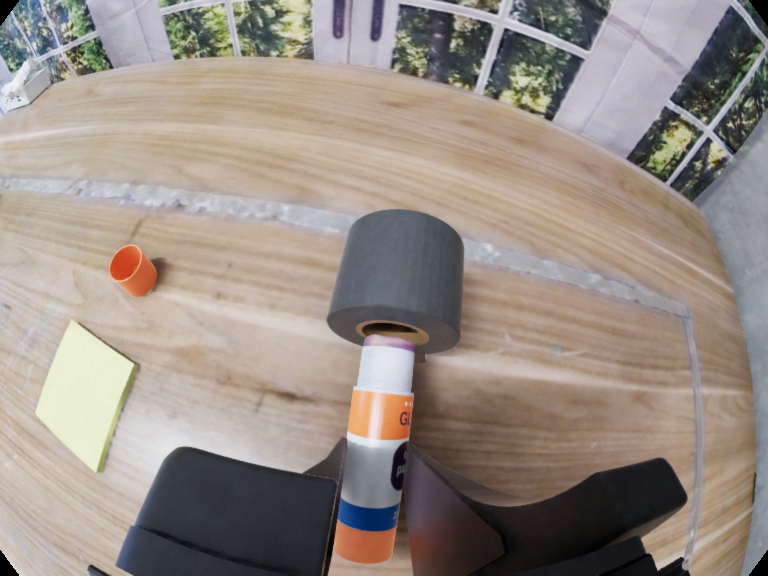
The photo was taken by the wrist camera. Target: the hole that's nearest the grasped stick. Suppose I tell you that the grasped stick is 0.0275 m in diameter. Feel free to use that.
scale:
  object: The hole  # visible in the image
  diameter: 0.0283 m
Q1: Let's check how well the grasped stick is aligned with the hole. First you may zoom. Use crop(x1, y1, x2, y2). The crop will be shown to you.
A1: crop(200, 260, 480, 540)
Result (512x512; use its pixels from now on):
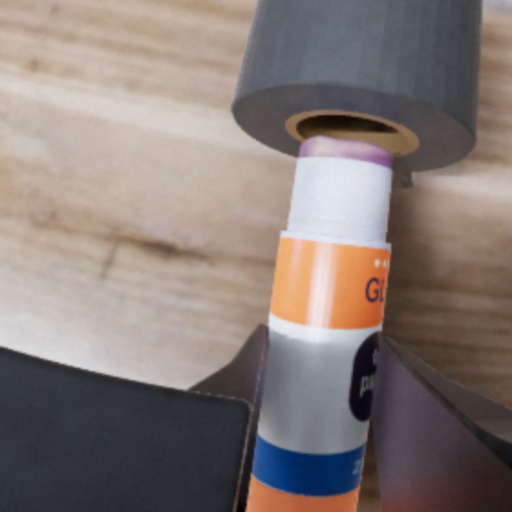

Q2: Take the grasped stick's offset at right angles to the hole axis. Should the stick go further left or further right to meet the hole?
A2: right

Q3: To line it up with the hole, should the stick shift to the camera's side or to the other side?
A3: the camera's side

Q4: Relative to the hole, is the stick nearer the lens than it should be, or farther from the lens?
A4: Farther

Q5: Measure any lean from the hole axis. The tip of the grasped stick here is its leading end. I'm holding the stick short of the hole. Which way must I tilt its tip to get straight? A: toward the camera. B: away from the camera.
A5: B

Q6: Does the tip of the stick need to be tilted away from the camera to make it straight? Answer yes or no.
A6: yes

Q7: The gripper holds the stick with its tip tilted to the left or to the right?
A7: The tip is tilted to the left.

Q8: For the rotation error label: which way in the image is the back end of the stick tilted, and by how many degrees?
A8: Right, 2°
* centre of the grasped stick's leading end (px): [347, 144]
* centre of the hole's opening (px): [351, 136]
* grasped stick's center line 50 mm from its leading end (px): [322, 339]
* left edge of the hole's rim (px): [295, 128]
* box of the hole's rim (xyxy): [296, 114, 408, 155]
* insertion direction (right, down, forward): [0.15, -0.88, 0.46]
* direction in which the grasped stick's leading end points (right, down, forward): [0.12, -0.93, 0.34]
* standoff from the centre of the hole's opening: 1.0 mm
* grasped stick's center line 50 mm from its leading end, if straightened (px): [316, 341]
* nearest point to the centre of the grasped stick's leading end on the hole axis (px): [351, 140]
